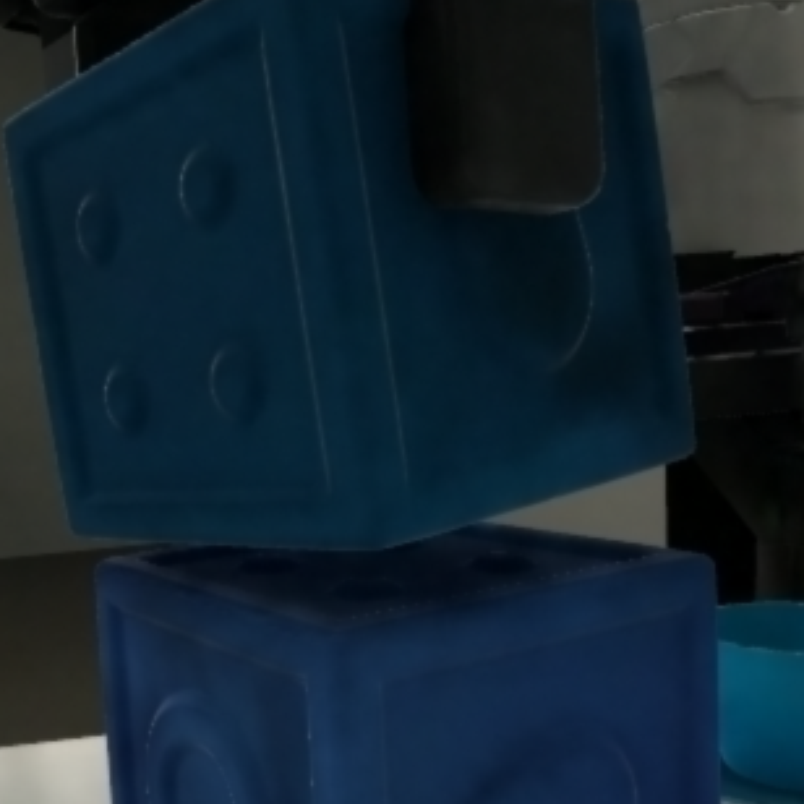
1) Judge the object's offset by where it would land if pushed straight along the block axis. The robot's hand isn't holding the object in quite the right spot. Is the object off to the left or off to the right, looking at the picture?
It's off to the left.
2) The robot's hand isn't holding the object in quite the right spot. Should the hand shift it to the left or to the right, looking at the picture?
It should shift it to the right.
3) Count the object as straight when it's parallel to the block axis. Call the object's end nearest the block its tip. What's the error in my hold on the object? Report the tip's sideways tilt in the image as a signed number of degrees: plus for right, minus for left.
5°
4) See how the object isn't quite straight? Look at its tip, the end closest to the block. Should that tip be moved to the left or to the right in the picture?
Left
